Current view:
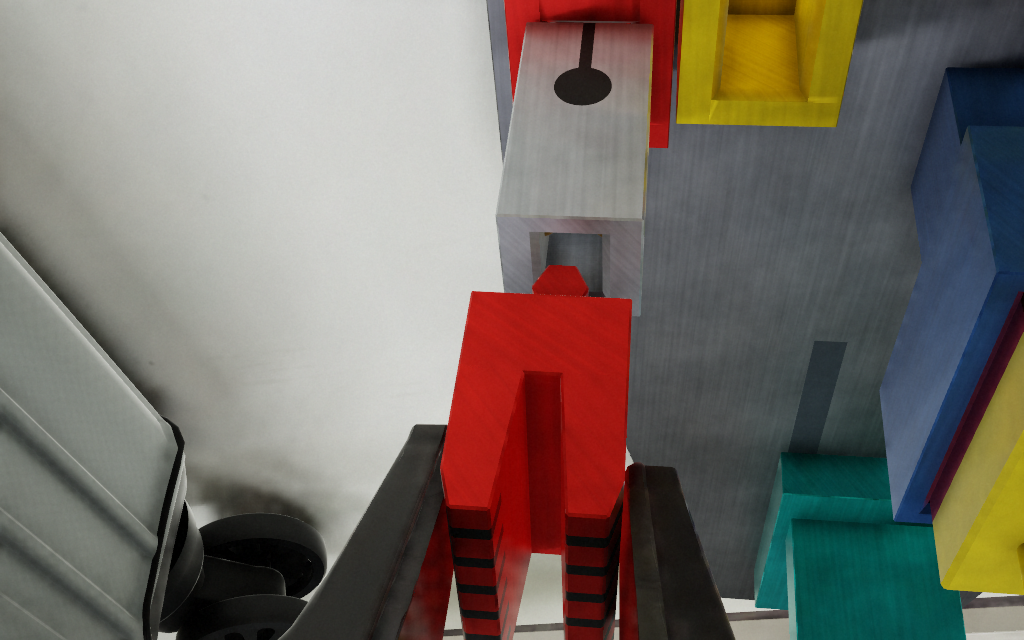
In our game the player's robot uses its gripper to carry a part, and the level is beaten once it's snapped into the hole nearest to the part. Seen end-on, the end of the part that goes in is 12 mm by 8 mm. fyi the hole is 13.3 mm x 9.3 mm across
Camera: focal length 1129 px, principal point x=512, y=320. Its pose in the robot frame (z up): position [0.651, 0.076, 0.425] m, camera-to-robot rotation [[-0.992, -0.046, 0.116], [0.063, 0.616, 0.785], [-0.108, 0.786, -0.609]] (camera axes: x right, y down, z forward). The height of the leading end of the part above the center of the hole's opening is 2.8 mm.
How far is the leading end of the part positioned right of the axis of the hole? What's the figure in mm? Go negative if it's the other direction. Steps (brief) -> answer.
Leading end at x=562, y=293, hole at x=570, y=268
Gap along the axis ≈ 2.8 mm
Pushed straight in, it lands at x=564, y=278
Its miss has a component of 5.6 px left
Scale that way ≈ 6.72 px/mm
Offset = 5.6 / 6.72 = 0.8 mm
So: -0.8
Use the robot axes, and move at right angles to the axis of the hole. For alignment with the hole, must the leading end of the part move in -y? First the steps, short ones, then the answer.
Move right ≈ 0.8 mm, along [-1.00, 0.09, 0.00]
Move away from the camera ≈ -2.4 mm, along [0.09, 1.00, 0.00]
y: 0.8 × 0.09 + -2.4 × 1.0 = -2.3 mm
So: Yes
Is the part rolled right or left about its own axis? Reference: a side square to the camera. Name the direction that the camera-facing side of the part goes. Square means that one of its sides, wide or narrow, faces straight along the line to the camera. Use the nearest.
Left
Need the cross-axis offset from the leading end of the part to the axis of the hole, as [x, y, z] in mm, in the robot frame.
[-1.0, -2.3, 0.0]
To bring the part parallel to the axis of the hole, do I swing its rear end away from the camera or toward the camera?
Away
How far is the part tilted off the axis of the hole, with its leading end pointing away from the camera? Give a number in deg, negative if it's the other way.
+5
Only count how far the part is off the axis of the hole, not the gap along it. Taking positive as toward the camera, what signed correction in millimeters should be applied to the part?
+2.4 mm
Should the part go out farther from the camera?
No
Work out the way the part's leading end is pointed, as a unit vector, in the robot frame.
[0.01, 0.08, -1.00]
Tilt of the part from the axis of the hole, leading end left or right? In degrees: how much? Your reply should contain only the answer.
0°
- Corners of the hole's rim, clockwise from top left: x=533, y=234, x=606, y=237, x=606, y=300, x=537, y=297
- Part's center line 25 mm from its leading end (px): x=549, y=427
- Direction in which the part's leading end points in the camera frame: [0.10, -0.73, 0.67]
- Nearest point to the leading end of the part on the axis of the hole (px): x=569, y=283
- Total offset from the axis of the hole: 2.6 mm
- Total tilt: 5°
